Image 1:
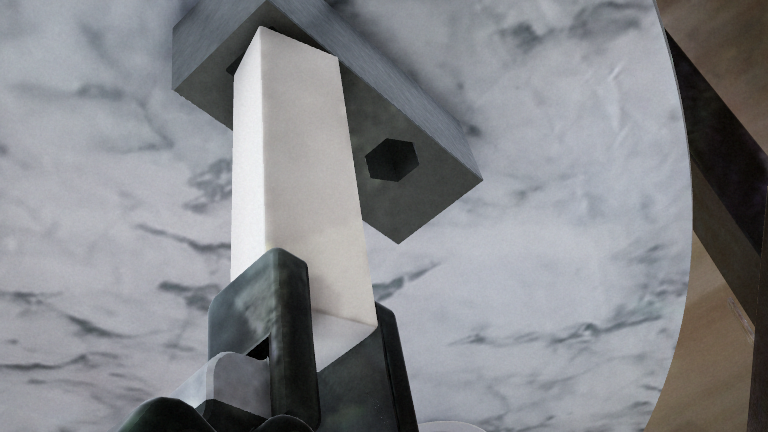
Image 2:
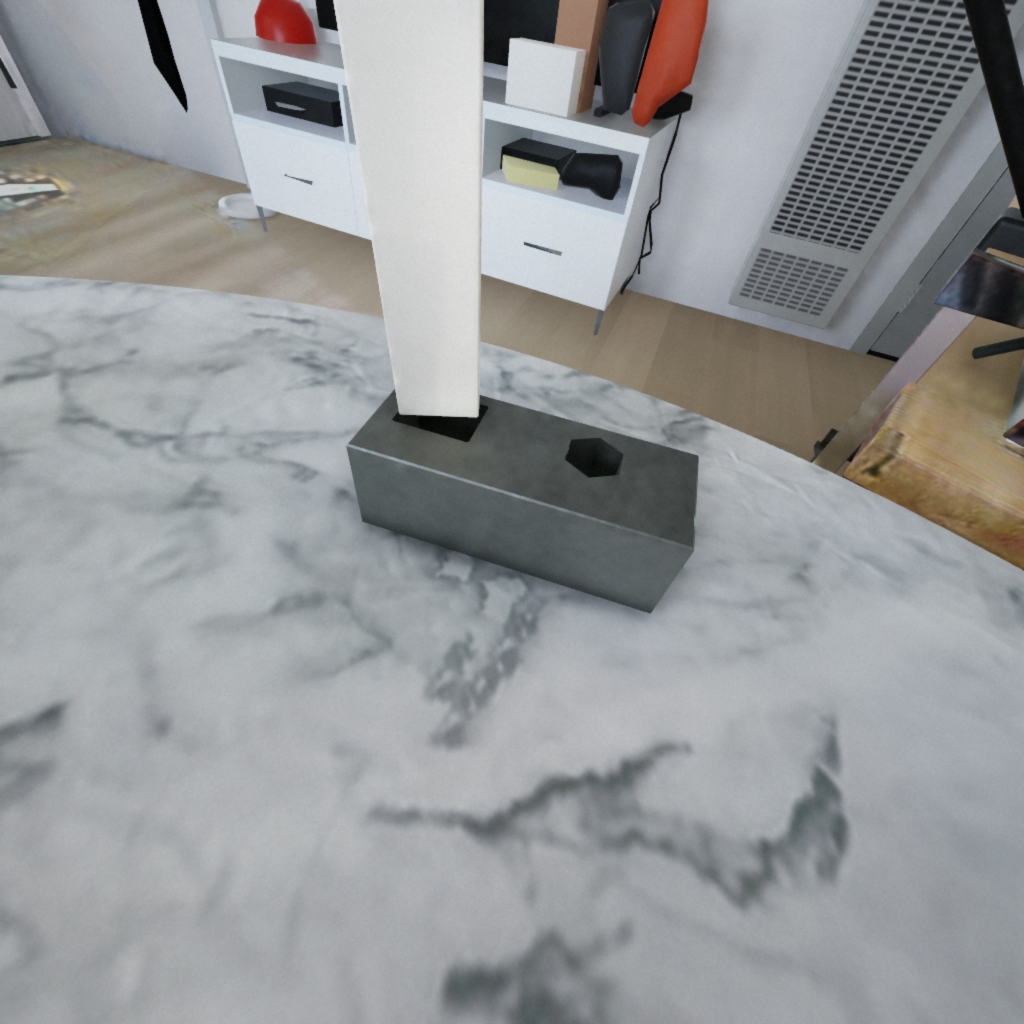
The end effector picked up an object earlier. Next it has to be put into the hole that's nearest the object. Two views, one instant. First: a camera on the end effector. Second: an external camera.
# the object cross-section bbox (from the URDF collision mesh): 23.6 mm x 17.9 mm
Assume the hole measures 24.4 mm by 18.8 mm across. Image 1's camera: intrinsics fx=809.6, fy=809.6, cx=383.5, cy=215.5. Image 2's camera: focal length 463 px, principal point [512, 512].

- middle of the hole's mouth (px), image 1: [280, 73]
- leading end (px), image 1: [285, 66]
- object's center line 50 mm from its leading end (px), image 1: [294, 186]
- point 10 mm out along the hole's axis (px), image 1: [283, 93]
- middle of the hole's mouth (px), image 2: [441, 413]
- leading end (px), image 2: [441, 398]
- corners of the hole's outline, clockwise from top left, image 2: [417, 386], [489, 406], [468, 442], [391, 420]
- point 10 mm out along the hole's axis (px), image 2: [441, 385]
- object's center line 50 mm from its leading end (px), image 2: [428, 216]
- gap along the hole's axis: 2.5 mm
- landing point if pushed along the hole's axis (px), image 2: [441, 405]
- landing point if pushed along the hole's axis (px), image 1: [285, 61]
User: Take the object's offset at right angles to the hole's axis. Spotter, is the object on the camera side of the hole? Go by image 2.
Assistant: No
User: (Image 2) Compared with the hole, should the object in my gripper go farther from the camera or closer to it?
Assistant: It should go closer to the camera.
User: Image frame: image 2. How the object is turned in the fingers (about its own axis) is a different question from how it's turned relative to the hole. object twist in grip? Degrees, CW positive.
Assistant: -16°
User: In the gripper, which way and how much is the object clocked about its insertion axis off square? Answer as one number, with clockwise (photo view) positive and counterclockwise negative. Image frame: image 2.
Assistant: -16°
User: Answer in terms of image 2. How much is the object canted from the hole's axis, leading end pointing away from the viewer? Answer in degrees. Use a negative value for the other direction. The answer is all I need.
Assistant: 2
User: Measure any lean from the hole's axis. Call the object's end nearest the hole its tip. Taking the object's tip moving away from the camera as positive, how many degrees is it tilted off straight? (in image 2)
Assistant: 2°
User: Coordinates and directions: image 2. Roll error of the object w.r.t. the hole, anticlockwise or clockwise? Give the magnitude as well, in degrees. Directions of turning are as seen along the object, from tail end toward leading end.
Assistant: anticlockwise, 19°
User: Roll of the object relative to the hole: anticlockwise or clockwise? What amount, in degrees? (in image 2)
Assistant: anticlockwise, 19°
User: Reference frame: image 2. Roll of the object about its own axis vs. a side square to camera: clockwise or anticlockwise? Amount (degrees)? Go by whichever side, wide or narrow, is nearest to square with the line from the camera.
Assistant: clockwise, 6°
